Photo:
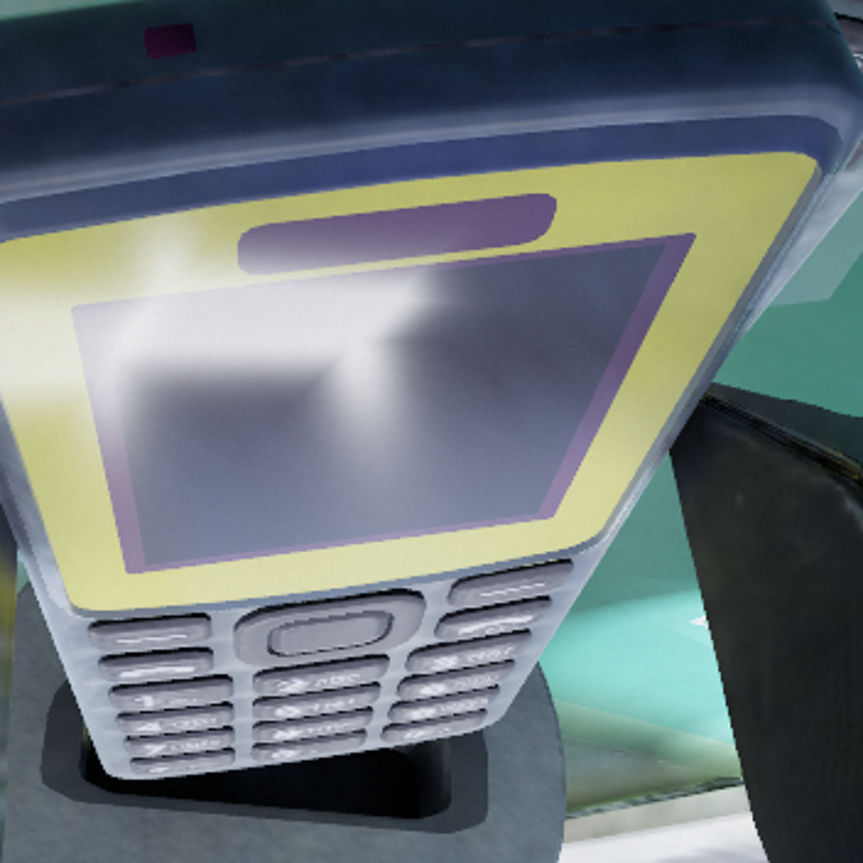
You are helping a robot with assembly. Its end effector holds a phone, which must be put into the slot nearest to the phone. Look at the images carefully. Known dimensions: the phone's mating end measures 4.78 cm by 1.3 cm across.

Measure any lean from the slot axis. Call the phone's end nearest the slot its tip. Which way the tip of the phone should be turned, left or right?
It should be turned to the left.
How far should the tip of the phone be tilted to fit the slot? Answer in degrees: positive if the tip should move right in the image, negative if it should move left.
-5°
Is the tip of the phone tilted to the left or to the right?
The tip is tilted to the right.
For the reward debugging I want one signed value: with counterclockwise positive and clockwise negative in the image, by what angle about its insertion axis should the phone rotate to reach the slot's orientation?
-12°
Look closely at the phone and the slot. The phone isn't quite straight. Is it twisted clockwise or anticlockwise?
anticlockwise
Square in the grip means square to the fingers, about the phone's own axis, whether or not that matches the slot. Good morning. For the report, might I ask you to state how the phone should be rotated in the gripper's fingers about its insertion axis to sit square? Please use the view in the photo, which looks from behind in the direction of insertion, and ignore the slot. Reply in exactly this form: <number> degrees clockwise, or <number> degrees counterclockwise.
8 degrees clockwise
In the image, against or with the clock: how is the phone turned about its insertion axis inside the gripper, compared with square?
against the clock
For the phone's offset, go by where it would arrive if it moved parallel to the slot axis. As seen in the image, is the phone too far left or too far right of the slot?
Too far right
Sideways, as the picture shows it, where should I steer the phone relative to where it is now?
Further left
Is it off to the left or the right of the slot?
right
